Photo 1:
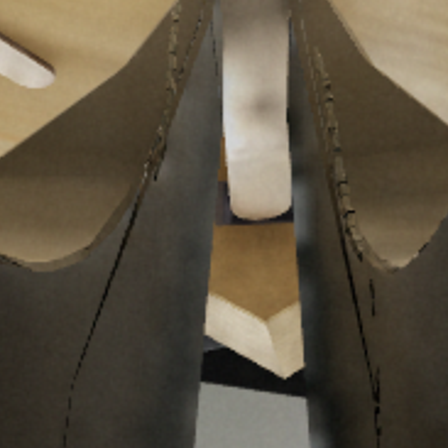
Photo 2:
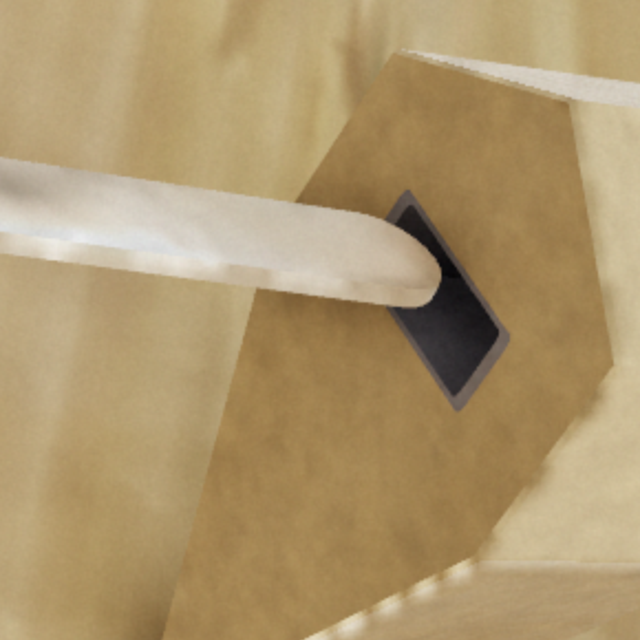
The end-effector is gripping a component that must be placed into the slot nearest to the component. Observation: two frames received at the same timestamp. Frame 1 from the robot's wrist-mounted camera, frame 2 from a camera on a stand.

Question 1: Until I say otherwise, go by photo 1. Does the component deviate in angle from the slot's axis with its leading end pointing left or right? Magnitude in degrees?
left, 6 degrees

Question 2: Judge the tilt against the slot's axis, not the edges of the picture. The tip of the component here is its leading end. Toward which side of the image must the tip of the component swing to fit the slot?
Right

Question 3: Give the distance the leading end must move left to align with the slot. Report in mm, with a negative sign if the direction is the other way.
-1

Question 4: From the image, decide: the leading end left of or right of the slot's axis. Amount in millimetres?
left, 1 mm

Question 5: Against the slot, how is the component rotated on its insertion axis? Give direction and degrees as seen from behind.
Anticlockwise 5°

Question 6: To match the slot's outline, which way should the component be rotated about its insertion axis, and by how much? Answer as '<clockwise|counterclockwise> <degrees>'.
clockwise 5

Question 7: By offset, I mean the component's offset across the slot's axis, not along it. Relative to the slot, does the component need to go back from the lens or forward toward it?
Back from the lens, 3 mm.

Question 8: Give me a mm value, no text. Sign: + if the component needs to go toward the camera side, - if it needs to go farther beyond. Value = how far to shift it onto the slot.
-3
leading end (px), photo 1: (260, 214)
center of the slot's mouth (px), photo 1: (265, 201)
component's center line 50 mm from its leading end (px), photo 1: (254, 55)
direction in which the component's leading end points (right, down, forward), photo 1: [0.01, 0.60, 0.80]
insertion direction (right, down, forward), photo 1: [0.11, 0.58, 0.81]
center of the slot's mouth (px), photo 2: (432, 299)
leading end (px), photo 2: (430, 266)
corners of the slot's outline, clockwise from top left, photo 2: (410, 201), (501, 333), (454, 399), (365, 267)
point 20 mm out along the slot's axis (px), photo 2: (235, 284)
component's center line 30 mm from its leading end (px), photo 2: (101, 219)
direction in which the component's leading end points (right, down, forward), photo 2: [0.77, 0.12, 0.62]
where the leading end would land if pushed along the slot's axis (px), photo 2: (458, 269)
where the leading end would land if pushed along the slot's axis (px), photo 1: (263, 221)

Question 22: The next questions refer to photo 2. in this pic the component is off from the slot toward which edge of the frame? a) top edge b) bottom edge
a

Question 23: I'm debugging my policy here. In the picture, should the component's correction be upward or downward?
Downward
